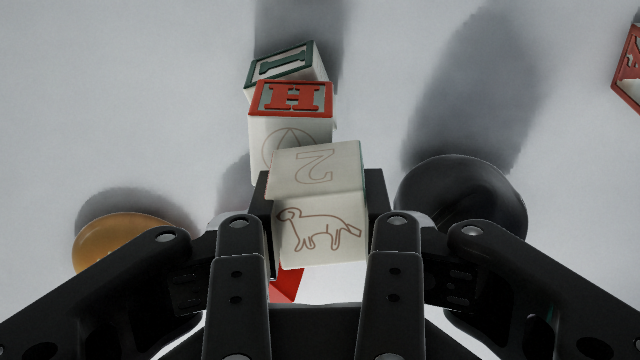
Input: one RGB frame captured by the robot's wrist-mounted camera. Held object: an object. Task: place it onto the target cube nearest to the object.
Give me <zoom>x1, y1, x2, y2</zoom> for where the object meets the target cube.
<zoom>170, 50, 440, 320</zoom>
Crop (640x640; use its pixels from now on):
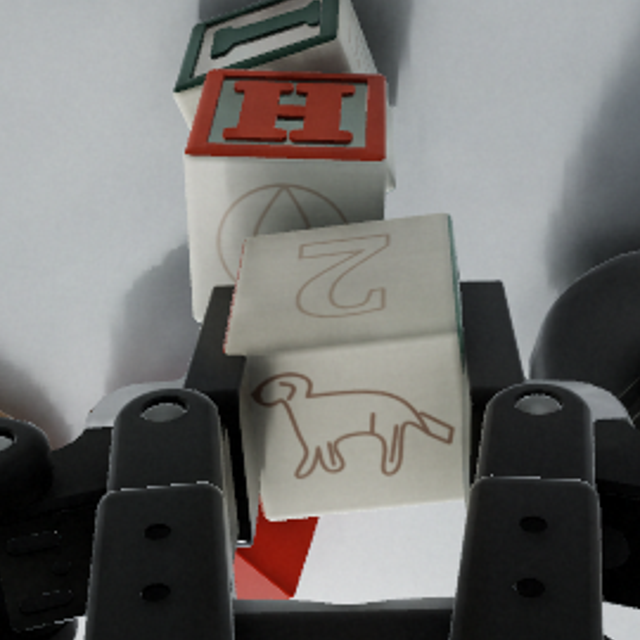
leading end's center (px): (360, 305)
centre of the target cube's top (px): (285, 246)
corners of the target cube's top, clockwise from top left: (181, 151), (387, 157), (379, 331), (192, 326)
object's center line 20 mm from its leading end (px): (358, 383)
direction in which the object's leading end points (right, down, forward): [0.02, -0.54, 0.84]
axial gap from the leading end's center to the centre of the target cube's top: 4 mm
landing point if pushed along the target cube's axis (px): (361, 291)
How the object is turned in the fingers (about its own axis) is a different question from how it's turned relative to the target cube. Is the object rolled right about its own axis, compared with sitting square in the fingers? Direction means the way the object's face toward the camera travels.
no
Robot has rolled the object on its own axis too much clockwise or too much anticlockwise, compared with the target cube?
anticlockwise
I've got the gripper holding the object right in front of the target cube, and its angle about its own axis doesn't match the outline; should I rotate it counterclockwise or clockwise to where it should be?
Rotate it 10° clockwise.
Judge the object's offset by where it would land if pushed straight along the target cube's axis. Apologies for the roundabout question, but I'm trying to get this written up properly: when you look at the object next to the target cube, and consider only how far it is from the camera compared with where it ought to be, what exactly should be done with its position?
Move it closer to the camera
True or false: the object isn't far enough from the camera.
False
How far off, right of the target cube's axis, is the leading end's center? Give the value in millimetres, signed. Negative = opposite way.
+12
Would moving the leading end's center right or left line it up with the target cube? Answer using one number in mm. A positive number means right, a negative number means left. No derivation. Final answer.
-12
